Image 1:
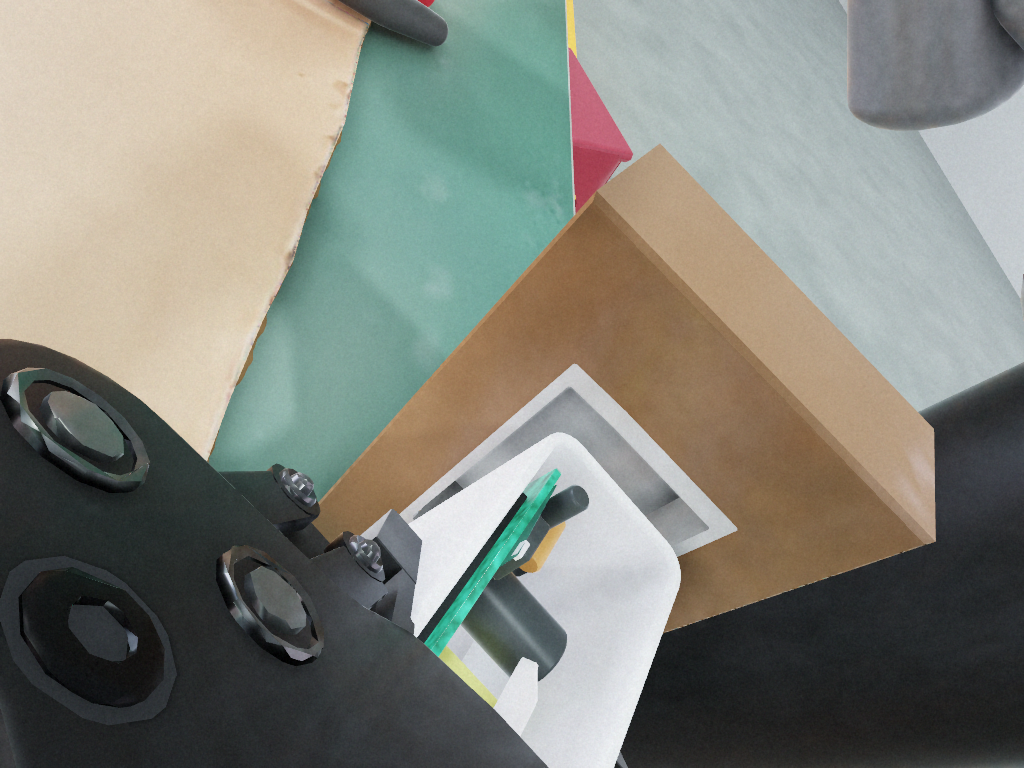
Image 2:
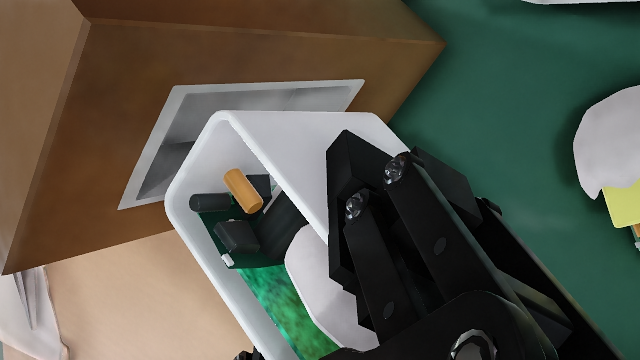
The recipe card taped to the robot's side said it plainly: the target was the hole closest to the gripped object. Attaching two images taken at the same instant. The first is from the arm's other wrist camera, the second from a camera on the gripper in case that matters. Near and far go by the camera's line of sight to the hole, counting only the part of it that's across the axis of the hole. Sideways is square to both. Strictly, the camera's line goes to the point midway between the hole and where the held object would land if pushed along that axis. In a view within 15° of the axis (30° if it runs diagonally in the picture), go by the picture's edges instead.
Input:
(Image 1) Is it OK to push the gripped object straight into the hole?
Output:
No. Twist the gripped object 4 deg counterclockwise, as seen from its rear end. Move the gripped object 0.8 mm right and 3.1 mm to the near side. Then guide it straight in.
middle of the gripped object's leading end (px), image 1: (515, 545)
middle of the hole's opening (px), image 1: (536, 521)
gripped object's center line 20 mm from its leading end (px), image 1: (458, 631)
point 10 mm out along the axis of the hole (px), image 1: (511, 560)
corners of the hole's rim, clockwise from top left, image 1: (410, 517), (570, 384), (711, 527), (512, 619)
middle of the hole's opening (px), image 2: (255, 137)
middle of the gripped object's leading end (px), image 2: (275, 149)
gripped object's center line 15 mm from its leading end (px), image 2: (311, 193)
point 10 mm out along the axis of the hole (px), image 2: (279, 166)
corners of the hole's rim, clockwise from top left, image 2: (184, 93), (354, 85), (300, 165), (133, 201)
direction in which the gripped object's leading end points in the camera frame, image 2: [-0.60, -0.71, 0.37]
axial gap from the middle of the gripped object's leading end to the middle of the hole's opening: 4.7 mm
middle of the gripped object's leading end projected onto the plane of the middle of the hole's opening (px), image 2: (264, 136)
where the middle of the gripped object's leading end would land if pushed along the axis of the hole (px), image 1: (527, 528)
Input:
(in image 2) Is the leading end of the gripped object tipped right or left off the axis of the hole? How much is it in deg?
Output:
right, 1 deg
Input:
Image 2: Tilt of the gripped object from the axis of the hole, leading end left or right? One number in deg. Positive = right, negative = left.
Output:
1
